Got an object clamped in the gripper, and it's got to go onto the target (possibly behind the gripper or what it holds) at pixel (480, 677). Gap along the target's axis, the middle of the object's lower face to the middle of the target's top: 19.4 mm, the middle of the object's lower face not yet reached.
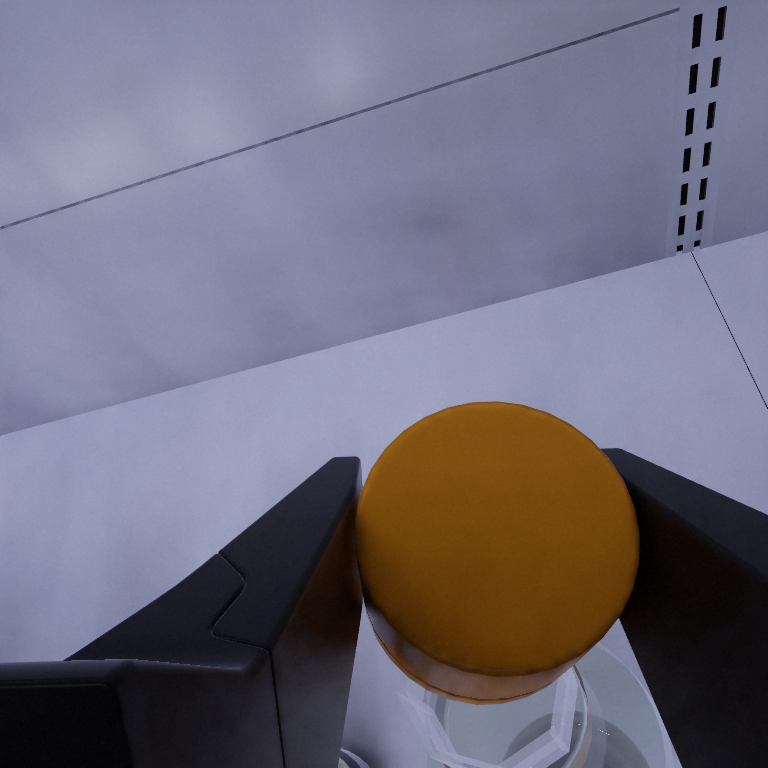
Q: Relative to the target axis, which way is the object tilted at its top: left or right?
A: right
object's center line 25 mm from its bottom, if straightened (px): [442, 516]
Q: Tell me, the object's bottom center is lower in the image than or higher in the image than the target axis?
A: higher
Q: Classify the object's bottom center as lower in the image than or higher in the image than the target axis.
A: higher
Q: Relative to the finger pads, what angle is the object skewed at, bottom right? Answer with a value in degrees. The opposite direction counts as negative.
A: 0
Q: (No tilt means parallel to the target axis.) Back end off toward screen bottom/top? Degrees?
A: Toward screen bottom, 4°
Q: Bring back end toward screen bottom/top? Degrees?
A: Toward screen top, 4°
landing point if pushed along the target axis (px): [498, 615]
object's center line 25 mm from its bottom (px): [496, 527]
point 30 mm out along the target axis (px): [441, 631]
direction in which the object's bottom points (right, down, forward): [0.03, 0.48, 0.88]
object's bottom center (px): [478, 580]
